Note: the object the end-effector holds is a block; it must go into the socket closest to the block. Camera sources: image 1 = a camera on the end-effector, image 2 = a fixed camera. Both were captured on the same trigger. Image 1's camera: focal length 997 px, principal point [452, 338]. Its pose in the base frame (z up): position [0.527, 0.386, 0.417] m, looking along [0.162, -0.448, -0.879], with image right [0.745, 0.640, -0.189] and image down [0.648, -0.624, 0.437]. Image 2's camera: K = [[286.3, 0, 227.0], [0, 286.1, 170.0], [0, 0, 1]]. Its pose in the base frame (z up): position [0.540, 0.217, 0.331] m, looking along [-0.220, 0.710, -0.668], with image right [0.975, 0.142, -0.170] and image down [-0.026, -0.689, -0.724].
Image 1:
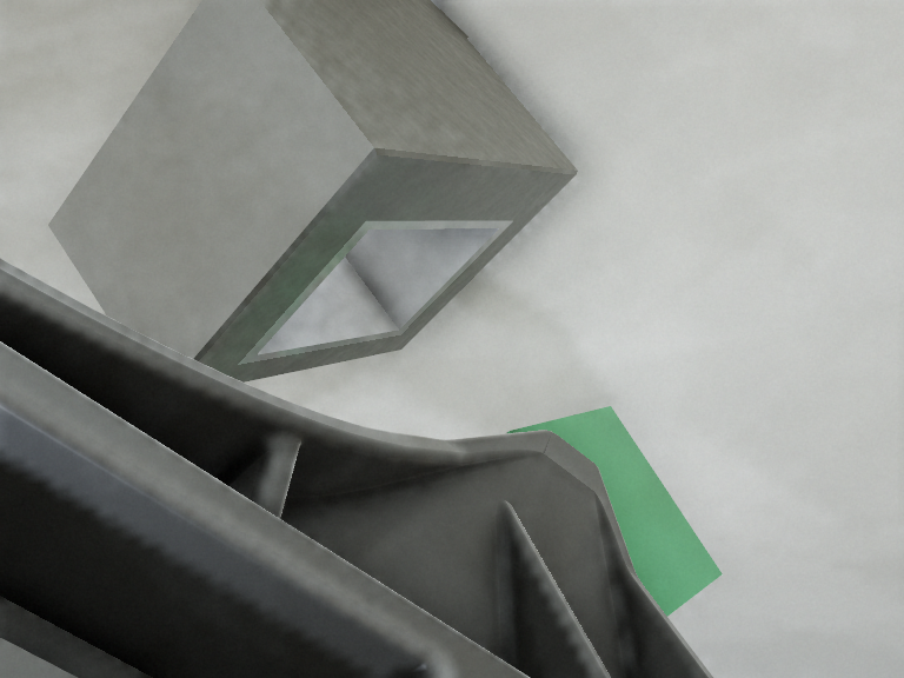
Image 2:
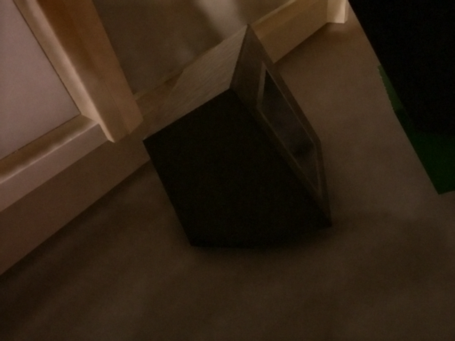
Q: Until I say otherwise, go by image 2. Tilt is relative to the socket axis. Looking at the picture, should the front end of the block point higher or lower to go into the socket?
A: higher
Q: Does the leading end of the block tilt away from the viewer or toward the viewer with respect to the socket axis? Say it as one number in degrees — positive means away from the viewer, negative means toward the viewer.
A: 5
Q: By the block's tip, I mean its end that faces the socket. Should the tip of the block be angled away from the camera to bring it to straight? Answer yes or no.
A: no
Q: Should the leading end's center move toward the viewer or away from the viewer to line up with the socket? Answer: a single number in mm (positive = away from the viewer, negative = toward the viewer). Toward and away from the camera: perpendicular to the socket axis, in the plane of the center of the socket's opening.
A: -2
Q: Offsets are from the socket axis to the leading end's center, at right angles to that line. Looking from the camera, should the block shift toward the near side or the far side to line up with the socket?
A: Near side
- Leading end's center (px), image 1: [511, 456]
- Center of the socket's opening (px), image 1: [386, 287]
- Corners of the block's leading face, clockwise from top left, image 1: [400, 514], [509, 430], [610, 405], [513, 477]
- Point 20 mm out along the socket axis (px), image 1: [454, 379]
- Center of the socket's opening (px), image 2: [292, 131]
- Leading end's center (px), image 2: [407, 130]
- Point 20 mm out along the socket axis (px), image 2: [345, 107]
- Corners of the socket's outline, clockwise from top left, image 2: [266, 69], [313, 144], [319, 193], [261, 110]
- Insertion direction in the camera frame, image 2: [-0.80, 0.34, 0.49]
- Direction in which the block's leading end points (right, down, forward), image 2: [-0.74, 0.35, 0.57]
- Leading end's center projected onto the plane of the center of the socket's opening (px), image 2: [309, 167]
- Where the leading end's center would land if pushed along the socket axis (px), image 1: [401, 309]
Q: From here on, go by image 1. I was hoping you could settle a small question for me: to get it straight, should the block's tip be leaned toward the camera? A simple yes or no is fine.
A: Yes
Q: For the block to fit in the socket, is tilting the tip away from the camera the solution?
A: No
